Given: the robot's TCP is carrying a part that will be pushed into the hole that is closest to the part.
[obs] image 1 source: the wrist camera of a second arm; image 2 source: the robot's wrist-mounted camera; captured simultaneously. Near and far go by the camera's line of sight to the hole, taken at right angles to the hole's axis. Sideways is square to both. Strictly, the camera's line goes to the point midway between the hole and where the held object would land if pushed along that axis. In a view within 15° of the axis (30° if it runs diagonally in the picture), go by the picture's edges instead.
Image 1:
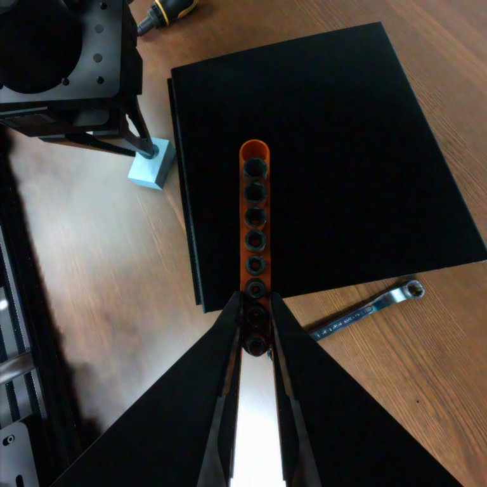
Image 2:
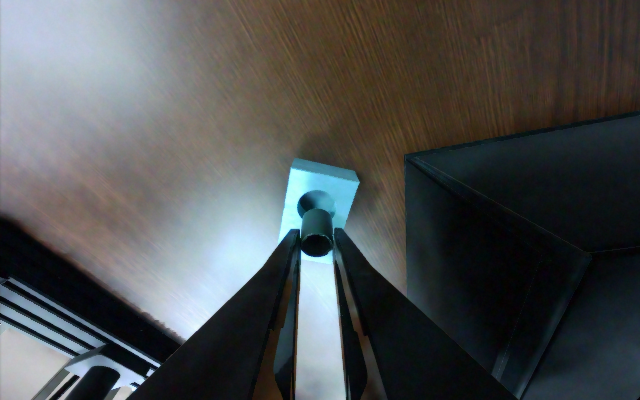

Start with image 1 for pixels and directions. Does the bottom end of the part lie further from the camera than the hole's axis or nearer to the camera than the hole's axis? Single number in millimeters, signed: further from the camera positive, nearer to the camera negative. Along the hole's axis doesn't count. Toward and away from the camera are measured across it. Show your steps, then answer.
Image 1: leading end at [148, 152], hole at [150, 151]
Image 2: leading end at [317, 220], hole at [316, 208]
Let g be the gap along the axis, d the offset away from image 1's camera, and s the offset to the right in image 1
s ≈ -3.1 mm
In image 1 it looks 0.3 mm out along the axis: 0.73 g + 0.68 d + 0.01 s = 0.3
In image 2 it looks 6.4 mm out along the axis: 0.49 g - 0.64 d - 0.6 s = 6.4
Solving: g = 4.1 mm, d = -3.9 mm
So: -3.9

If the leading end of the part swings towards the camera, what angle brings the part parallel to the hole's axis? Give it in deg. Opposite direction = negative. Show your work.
Leading end at [148, 152]
10 mm back along its center line: [143, 147]
If it were straight, that would be at [143, 146]
The difference has a component of 0.5 px nearer to the camera
At about 0.74 px/mm, that's 0.5 / 0.74 = 0.7 mm
Its rear end leans asin(0.7 / 10) = 4° that way, so its leading end points further from the camera
So: 4
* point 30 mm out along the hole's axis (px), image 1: [134, 131]
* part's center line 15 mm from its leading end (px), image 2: [316, 239]
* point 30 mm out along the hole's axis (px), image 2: [315, 243]
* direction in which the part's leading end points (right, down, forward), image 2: [0.00, -0.54, 0.84]
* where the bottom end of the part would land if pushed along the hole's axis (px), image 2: [317, 216]
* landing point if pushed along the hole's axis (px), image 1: [150, 155]
